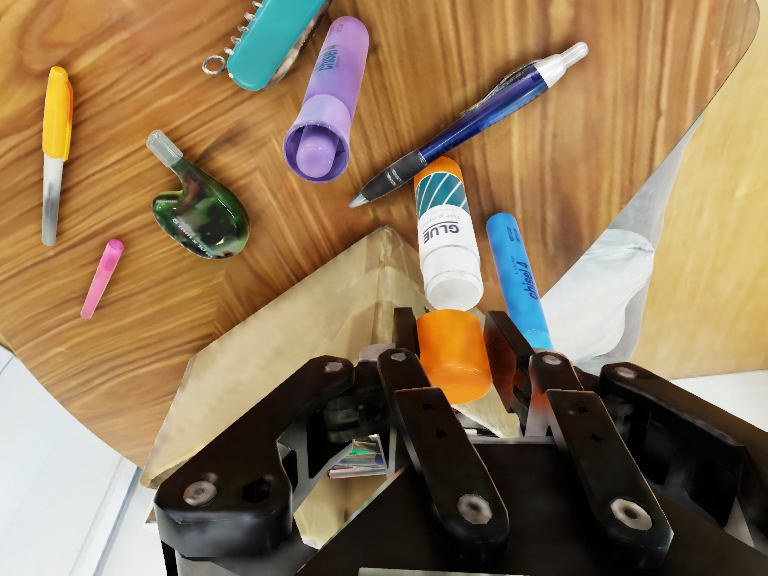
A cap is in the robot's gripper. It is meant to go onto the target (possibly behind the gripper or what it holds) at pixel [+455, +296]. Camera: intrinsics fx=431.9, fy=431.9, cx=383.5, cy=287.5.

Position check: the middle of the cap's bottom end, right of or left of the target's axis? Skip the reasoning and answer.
Left
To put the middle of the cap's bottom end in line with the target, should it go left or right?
Right
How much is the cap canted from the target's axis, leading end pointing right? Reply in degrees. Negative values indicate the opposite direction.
-1
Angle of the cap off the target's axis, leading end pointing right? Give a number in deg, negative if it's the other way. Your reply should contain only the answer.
-1
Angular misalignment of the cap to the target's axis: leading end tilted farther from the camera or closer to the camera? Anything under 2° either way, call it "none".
Closer
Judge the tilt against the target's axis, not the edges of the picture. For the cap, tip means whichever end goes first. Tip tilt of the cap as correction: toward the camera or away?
As correction, the tip should be tilted 3° away from the camera.
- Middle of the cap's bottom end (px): (445, 330)
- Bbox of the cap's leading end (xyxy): [410, 308, 481, 350]
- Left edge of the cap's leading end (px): (410, 334)
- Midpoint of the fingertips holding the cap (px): (445, 331)
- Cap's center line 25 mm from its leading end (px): (452, 387)
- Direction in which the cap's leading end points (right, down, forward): [0.01, -0.73, 0.68]
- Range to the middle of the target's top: 18.4 cm
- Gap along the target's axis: 18.3 mm
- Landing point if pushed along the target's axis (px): (442, 297)
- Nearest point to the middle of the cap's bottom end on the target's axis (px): (459, 329)
